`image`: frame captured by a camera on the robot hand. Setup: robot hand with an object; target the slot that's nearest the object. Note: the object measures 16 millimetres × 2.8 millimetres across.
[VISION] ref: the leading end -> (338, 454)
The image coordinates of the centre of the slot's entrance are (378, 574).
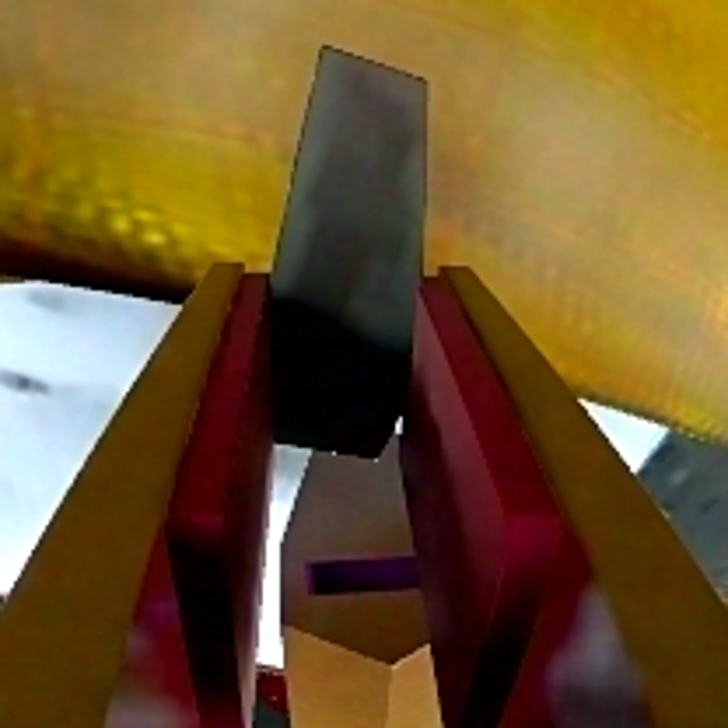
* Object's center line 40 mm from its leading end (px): (362, 85)
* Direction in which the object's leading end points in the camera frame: [-0.04, 0.87, 0.50]
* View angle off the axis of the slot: 43°
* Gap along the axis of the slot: 28.7 mm
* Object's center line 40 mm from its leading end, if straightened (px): (330, 86)
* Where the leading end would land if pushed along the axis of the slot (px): (340, 615)

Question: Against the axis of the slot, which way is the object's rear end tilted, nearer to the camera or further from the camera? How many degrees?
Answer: Further, 5°

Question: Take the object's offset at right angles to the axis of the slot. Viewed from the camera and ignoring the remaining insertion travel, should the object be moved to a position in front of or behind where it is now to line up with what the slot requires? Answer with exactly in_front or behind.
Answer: behind

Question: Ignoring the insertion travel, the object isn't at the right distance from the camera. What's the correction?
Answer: Move it farther from the camera.

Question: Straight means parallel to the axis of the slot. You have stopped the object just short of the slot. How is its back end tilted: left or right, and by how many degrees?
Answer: Right, 4°

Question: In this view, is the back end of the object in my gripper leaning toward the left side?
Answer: No

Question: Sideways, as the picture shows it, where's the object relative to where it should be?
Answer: Too far left

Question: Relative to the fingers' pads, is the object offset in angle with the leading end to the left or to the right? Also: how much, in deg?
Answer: Left, 2°
